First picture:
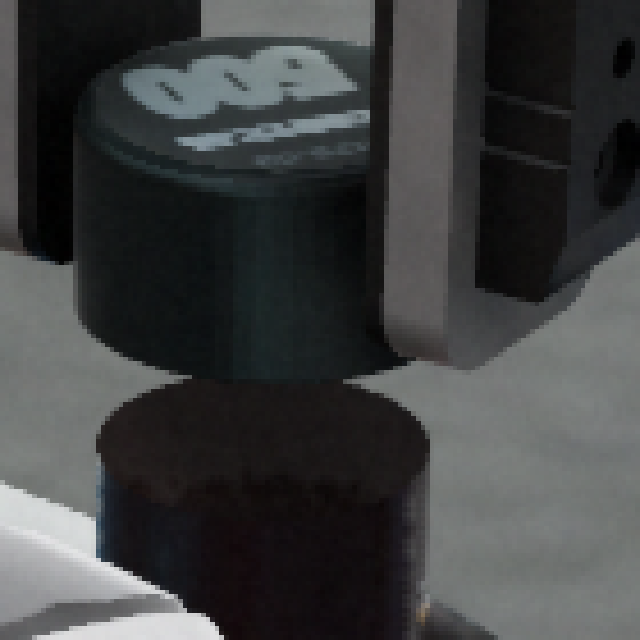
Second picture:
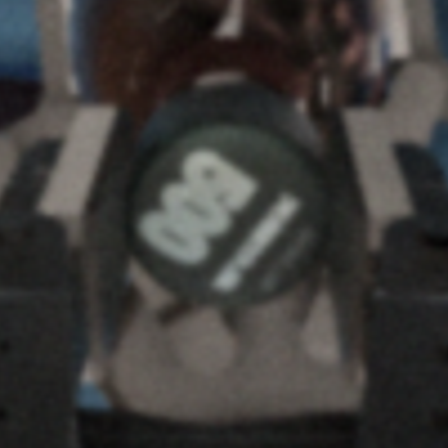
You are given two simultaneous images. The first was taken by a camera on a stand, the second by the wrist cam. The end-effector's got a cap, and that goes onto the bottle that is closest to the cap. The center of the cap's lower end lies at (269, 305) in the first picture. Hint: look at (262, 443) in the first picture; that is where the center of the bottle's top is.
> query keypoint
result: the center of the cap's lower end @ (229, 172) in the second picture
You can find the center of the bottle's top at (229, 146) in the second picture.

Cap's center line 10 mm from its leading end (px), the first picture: (272, 176)
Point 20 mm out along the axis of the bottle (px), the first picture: (266, 189)
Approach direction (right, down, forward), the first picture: [-0.01, 0.90, 0.44]
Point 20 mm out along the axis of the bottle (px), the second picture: (229, 206)
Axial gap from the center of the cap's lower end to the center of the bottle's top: 10.7 mm
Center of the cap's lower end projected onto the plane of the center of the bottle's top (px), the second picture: (229, 142)
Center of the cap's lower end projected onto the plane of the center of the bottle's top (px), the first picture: (268, 440)

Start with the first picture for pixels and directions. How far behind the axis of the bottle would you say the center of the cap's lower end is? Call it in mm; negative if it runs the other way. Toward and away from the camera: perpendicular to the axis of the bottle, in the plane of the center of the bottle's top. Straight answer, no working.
+0.5

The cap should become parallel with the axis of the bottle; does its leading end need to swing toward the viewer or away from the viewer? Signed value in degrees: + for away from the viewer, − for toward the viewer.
+1.3
